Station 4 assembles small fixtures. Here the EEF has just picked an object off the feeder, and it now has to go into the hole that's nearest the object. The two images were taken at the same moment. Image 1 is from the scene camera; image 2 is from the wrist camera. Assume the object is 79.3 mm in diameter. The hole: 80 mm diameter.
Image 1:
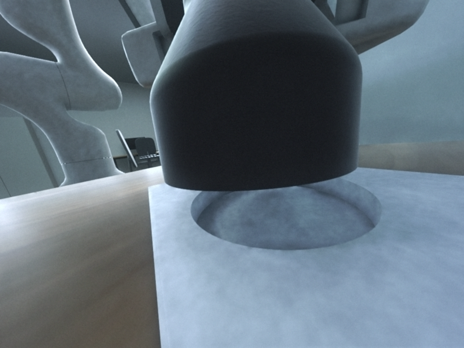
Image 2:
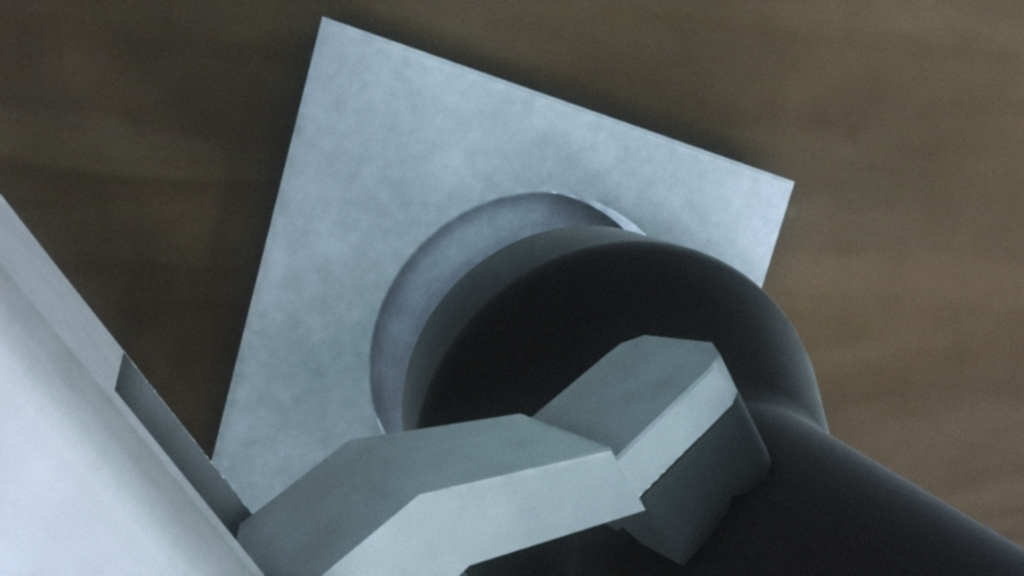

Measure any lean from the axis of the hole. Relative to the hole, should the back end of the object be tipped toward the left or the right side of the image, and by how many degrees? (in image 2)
Toward the right side, 4 degrees
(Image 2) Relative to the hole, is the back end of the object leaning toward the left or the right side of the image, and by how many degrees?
Toward the left side, 4 degrees
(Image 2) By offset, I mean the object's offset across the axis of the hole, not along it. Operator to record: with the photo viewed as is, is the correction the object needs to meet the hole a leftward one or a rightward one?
Leftward
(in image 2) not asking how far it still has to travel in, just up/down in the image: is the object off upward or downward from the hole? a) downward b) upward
a
